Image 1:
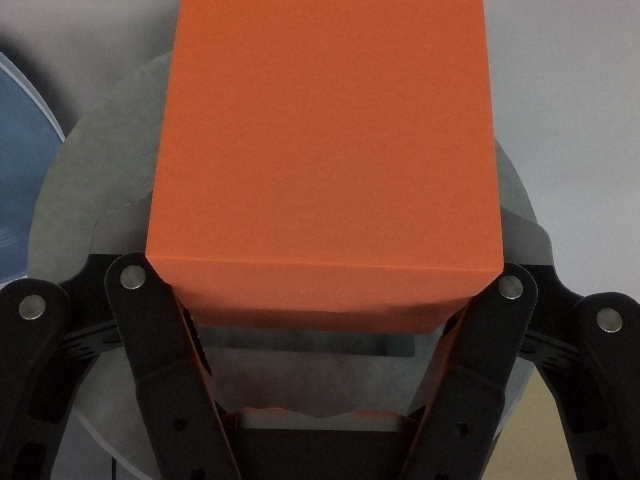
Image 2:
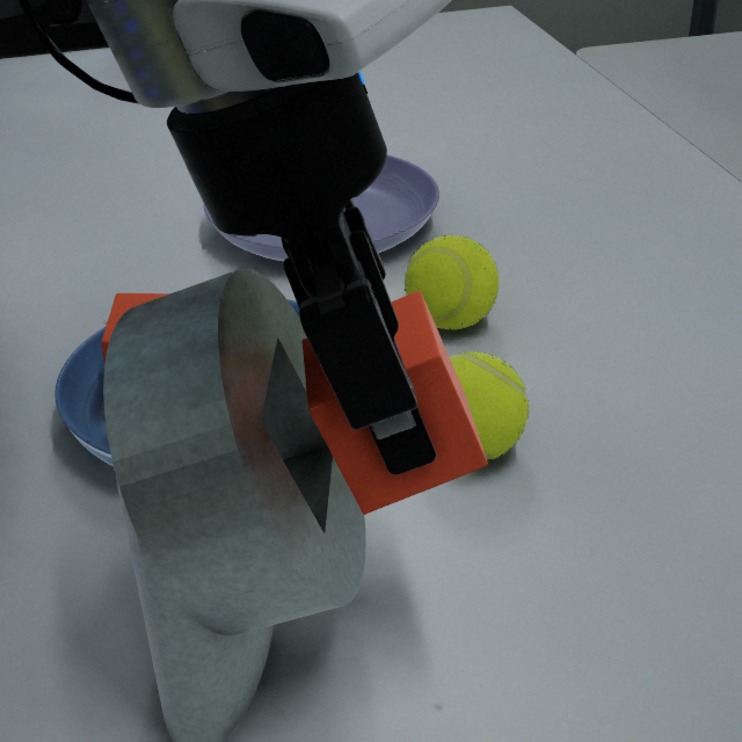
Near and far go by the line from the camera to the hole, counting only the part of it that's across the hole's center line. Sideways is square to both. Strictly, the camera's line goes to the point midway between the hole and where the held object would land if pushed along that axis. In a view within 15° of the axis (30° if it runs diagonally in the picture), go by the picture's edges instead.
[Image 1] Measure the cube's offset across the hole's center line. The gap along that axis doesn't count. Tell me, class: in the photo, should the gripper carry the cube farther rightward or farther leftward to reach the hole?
It should carry it farther leftward.
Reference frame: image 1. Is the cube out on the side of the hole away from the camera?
Yes
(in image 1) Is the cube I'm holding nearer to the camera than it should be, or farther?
It's farther than it should be.
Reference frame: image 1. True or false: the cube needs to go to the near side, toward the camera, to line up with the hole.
True
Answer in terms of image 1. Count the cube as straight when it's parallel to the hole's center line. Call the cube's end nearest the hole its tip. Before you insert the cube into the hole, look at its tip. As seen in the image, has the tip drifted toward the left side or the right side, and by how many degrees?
The right side, 7.7 degrees
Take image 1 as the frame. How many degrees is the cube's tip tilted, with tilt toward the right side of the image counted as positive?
7.7°
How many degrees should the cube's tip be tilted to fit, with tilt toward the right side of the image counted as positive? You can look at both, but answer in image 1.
-7.7°
